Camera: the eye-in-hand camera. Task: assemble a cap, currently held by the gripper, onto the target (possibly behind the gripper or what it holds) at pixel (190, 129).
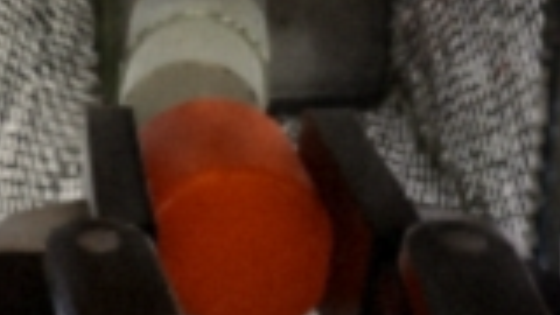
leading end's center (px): [205, 185]
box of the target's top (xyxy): [117, 59, 264, 194]
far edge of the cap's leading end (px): [201, 266]
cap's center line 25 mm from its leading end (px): [233, 264]
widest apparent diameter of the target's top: 149 px
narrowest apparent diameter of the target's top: 133 px
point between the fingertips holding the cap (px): [208, 170]
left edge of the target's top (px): [116, 126]
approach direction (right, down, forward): [0.16, -0.49, 0.86]
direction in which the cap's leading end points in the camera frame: [0.01, -0.46, 0.89]
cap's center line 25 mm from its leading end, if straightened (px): [202, 269]
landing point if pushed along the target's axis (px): [207, 134]

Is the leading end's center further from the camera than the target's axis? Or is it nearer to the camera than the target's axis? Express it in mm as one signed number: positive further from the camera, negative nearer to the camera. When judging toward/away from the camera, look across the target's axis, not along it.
0.8

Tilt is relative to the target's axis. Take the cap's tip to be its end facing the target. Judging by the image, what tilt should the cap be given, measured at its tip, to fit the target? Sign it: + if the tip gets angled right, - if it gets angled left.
9°

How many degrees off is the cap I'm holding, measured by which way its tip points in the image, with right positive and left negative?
-9°
